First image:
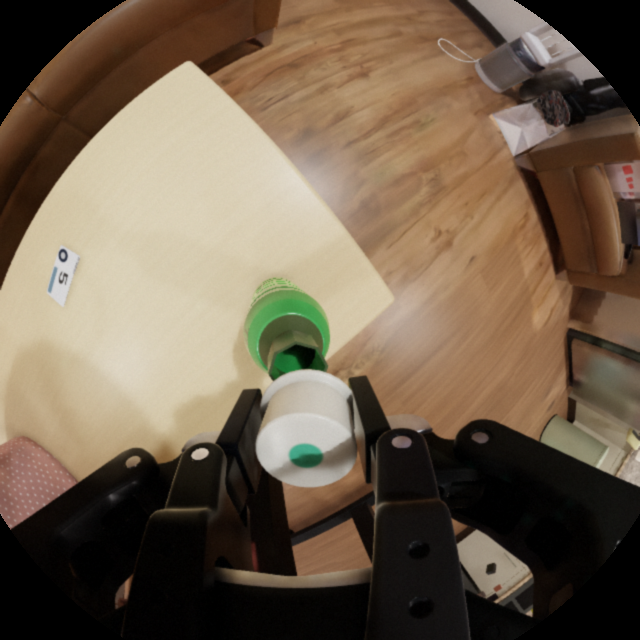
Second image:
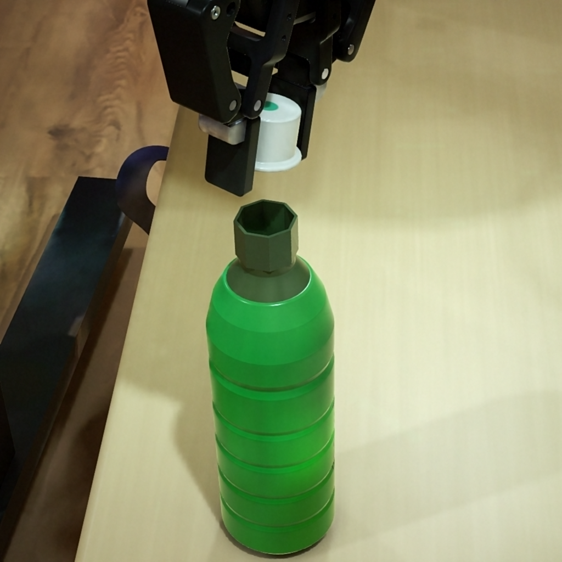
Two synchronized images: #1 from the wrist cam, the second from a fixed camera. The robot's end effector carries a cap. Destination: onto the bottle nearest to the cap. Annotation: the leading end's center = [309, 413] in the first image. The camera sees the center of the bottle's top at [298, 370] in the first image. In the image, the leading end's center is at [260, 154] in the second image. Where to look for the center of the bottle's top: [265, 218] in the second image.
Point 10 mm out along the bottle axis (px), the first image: [301, 379]
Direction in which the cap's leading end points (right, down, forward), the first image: [0.01, -0.22, 0.98]
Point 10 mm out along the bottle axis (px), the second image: [264, 200]
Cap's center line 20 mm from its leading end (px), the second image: [266, 112]
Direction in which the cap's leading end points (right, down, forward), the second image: [-0.13, 0.85, 0.51]
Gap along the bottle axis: 33.8 mm
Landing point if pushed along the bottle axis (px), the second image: [262, 215]
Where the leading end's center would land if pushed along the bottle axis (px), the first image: [297, 374]
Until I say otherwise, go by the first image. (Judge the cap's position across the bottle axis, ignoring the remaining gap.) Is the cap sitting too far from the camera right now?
Yes
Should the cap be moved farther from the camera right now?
No
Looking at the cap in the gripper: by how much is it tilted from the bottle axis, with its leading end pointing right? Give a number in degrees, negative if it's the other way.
+12
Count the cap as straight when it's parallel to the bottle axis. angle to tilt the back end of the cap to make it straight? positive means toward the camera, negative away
-4°
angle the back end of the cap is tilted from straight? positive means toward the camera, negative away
+4°
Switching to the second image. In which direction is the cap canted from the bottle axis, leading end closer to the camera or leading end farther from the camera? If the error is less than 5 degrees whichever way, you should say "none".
Closer
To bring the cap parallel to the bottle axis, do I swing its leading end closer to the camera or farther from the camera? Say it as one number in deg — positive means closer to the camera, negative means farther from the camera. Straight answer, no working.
-8
